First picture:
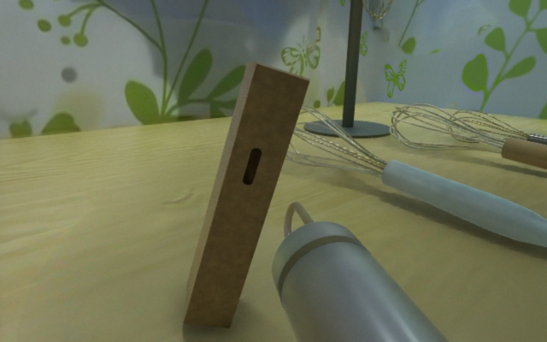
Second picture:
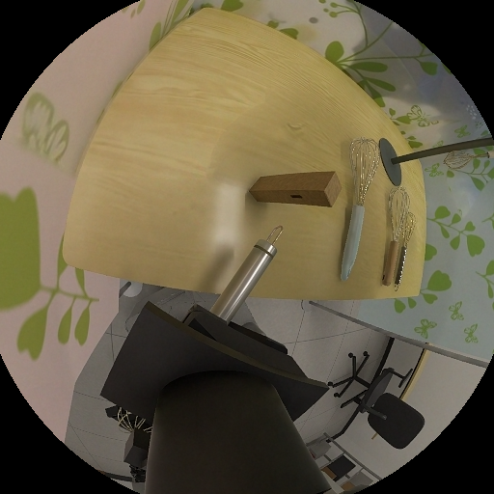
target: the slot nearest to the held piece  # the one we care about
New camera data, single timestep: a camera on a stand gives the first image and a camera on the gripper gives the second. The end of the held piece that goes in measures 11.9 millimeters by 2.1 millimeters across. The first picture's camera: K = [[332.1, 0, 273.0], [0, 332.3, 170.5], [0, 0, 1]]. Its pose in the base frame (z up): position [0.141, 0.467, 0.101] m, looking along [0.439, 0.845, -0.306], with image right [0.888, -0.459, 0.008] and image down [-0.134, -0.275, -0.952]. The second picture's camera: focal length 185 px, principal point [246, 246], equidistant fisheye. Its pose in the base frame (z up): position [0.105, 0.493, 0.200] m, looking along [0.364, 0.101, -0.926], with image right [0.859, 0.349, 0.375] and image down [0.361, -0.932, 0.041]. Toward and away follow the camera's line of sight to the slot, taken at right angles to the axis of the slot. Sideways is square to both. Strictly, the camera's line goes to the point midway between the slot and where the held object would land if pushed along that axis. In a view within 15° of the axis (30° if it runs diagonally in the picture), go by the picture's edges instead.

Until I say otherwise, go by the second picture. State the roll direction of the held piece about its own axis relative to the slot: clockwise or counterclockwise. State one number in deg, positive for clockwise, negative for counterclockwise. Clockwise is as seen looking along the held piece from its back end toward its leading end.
-6
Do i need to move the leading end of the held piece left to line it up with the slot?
Yes
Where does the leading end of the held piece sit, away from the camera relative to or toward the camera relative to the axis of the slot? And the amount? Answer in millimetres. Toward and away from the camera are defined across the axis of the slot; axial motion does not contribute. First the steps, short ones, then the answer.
The second picture: leading end at [281, 225], slot at [296, 196]
The first picture: leading end at [287, 214], slot at [252, 166]
Let g be the gap along the axis, d the offset away from the second picture's camera, and s the offset to the right in the second picture
s ≈ 3.4 mm
In the second picture it looks 28.4 mm out along the axis: 0.84 g + 0.55 d - 0.01 s = 28.4
In the first picture it looks 15.5 mm out along the axis: 0.32 g + 0.95 d - 0.02 s = 15.5
Solving: g = 29.7 mm, d = 6.4 mm
Answer: Away, 6.4 mm
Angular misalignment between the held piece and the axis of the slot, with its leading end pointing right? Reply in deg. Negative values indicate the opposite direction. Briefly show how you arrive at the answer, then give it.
Leading end at [281, 225]
50 mm back along its center line: [249, 273]
If it were straight, that would be at [248, 272]
The difference has a component of 1.5 px right
At about 1.22 px/mm, that's 1.5 / 1.22 = 1.2 mm
Its back end leans asin(1.2 / 50) = 1° that way, so its leading end points left
Answer: -1
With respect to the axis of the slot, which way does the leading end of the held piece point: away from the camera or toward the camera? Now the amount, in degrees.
Toward, 3°
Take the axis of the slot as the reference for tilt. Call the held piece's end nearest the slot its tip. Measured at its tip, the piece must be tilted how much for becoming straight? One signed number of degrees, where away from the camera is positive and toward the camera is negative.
+3°
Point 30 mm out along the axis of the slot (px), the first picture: [267, 200]
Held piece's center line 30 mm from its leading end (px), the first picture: [331, 288]
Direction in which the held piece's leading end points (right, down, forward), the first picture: [-0.23, -0.33, 0.92]
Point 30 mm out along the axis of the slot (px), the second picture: [279, 221]
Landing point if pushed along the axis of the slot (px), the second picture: [297, 201]
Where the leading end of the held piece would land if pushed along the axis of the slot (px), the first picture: [268, 178]
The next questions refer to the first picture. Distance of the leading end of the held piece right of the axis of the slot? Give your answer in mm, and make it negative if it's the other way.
3.2
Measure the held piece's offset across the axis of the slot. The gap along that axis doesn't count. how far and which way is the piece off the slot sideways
3.2 mm right
